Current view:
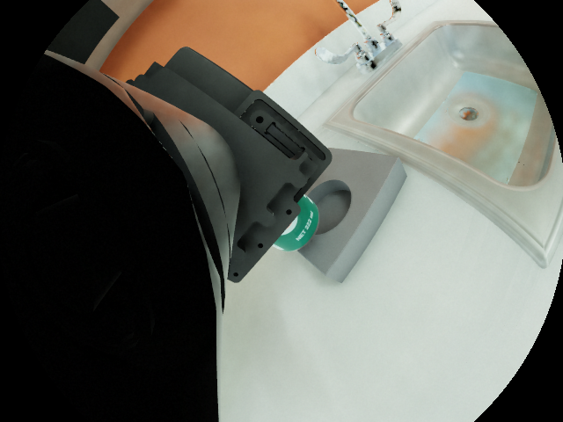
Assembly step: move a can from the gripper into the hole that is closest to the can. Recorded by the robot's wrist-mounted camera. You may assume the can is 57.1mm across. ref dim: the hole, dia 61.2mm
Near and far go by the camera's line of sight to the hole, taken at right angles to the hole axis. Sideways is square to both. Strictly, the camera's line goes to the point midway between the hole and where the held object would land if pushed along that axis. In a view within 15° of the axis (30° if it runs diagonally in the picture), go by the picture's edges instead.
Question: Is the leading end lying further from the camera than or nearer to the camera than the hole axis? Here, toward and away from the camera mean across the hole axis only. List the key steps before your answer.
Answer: Leading end at (299, 227), hole at (323, 205)
Gap along the axis ≈ 1.0 mm
Pushed straight in, it lands at (300, 227)
Its miss has a component of 4.8 px further from the camera
Scale that way ≈ 0.67 px/mm
Offset = 4.8 / 0.67 = 7.2 mm
Answer: Further
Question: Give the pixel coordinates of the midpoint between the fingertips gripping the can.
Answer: (252, 193)
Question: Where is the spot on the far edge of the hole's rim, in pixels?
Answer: (307, 195)
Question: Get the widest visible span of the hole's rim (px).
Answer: 63
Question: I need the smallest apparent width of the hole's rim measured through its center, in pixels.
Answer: 42
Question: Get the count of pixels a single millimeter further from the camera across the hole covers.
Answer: 0.7
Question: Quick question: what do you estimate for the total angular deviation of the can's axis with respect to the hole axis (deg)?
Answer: 1
